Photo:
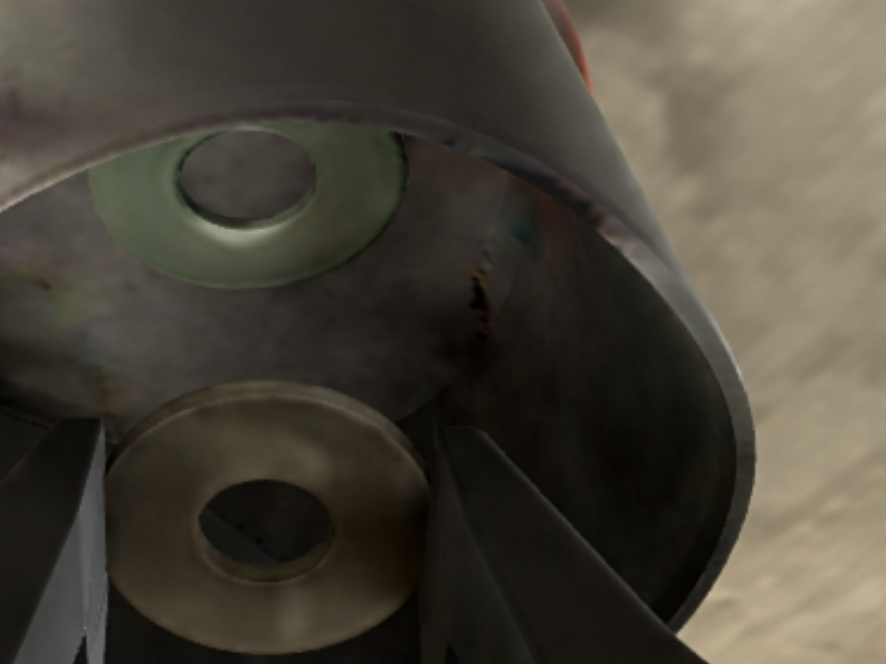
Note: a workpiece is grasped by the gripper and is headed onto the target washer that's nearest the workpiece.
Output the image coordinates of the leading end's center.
(264, 513)
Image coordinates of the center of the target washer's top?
(247, 182)
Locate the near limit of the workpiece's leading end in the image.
(261, 376)
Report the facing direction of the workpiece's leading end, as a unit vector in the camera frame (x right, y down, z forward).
[0.05, -0.56, 0.83]
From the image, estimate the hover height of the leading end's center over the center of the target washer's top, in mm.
33 mm
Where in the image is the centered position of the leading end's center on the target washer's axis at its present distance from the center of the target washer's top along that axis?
(258, 512)
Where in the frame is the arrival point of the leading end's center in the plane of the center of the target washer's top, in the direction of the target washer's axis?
(253, 183)
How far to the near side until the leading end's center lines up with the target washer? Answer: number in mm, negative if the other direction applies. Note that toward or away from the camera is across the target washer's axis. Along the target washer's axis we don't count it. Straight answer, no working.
0
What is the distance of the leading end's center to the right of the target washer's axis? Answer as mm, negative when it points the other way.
0
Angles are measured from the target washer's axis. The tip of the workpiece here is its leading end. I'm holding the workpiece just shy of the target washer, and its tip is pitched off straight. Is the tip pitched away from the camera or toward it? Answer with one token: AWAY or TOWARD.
AWAY
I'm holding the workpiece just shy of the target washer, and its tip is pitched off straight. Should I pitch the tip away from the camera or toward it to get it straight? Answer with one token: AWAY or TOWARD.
TOWARD
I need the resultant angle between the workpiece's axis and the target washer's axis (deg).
13°
